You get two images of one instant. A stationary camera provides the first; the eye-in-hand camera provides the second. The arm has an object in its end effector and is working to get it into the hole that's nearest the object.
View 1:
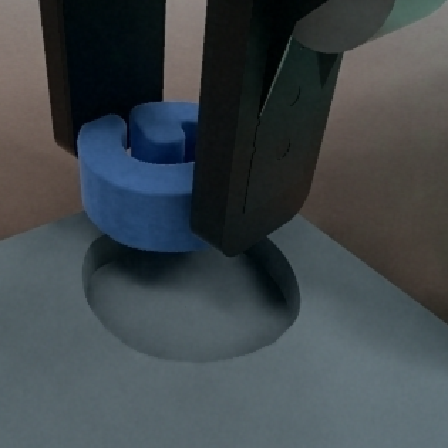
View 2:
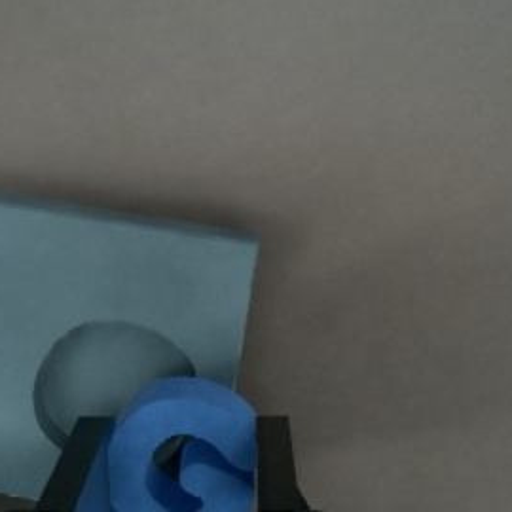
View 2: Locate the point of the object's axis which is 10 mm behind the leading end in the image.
(183, 465)
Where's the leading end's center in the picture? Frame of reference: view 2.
(186, 442)
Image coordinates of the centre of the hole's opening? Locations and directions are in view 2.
(114, 394)
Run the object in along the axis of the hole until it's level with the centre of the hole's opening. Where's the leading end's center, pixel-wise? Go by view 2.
(187, 438)
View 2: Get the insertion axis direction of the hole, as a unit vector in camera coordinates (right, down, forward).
[0.06, -0.15, 0.99]
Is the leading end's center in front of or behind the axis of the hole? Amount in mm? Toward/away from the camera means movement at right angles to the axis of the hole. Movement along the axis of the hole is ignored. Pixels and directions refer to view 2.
Behind, 5 mm
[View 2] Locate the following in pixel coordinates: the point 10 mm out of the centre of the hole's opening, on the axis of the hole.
(106, 413)
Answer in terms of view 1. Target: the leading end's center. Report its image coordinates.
(166, 199)
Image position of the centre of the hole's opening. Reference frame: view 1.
(187, 277)
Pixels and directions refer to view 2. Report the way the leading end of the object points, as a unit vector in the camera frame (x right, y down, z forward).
[0.05, -0.17, 0.98]
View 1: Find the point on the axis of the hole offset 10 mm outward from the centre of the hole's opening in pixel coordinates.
(190, 230)
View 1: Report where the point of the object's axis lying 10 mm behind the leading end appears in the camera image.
(167, 152)
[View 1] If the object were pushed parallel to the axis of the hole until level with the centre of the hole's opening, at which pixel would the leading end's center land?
(165, 209)
